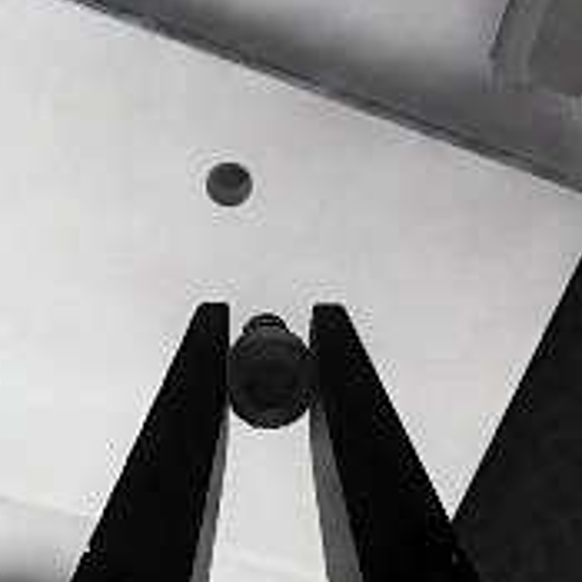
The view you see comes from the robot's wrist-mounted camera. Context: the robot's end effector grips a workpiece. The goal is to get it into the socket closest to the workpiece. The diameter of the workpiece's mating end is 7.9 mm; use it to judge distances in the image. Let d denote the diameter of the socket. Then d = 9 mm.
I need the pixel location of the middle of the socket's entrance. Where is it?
[229, 184]
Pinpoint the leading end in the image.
[265, 335]
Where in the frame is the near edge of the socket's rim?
[228, 162]
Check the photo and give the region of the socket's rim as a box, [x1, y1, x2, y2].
[206, 162, 252, 206]
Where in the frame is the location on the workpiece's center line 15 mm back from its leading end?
[267, 358]
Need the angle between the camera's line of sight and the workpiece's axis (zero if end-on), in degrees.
13
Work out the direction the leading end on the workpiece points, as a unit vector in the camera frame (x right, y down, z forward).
[-0.06, -0.05, 1.00]
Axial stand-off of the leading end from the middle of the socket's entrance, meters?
Hard to tell from nearly end-on: roughly 0.027 to 0.043 m. A side view would settle it.
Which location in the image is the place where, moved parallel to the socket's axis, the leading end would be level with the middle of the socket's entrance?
[259, 272]
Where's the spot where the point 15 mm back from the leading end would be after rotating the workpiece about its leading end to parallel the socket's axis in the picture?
[269, 379]
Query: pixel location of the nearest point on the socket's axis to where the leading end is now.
[228, 229]
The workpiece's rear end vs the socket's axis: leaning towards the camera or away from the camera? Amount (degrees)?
13 deg towards
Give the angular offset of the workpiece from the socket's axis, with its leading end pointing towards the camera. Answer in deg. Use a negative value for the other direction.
-13
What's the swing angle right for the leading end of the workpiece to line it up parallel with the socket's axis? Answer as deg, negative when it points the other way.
0
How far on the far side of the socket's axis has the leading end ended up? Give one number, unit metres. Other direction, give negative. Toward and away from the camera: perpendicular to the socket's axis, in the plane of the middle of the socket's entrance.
+0.019
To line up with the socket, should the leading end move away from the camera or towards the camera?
towards
